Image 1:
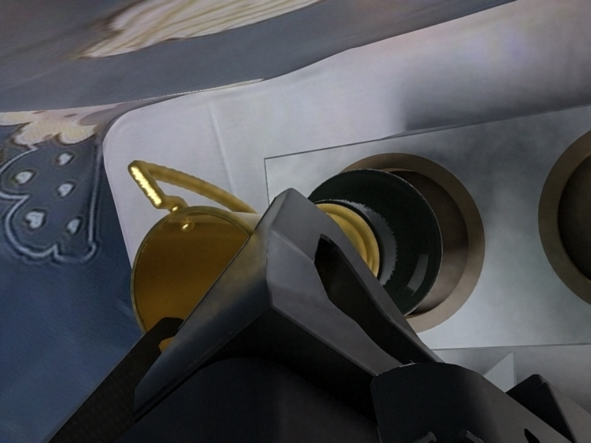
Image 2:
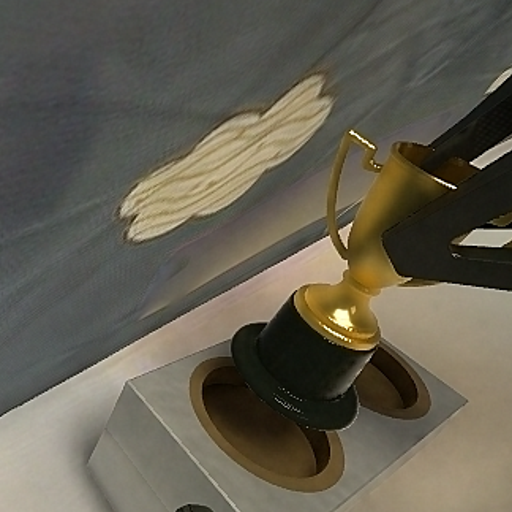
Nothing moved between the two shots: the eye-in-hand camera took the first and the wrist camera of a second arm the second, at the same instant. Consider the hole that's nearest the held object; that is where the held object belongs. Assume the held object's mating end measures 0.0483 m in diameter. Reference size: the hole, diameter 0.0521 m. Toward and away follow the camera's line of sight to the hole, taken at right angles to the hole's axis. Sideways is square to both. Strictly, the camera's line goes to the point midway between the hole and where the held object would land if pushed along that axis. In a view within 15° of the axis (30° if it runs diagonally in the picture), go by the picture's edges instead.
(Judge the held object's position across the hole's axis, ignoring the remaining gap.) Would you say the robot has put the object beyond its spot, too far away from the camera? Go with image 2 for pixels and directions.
No
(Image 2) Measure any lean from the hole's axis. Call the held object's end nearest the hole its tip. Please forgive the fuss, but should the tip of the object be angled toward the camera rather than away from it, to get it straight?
Yes
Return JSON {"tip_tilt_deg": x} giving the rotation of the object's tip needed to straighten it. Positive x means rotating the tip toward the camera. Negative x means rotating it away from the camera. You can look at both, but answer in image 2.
{"tip_tilt_deg": 2}
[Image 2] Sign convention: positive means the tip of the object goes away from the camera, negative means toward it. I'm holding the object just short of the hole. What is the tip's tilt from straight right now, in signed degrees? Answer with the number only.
2
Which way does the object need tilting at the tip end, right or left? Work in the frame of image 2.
Right
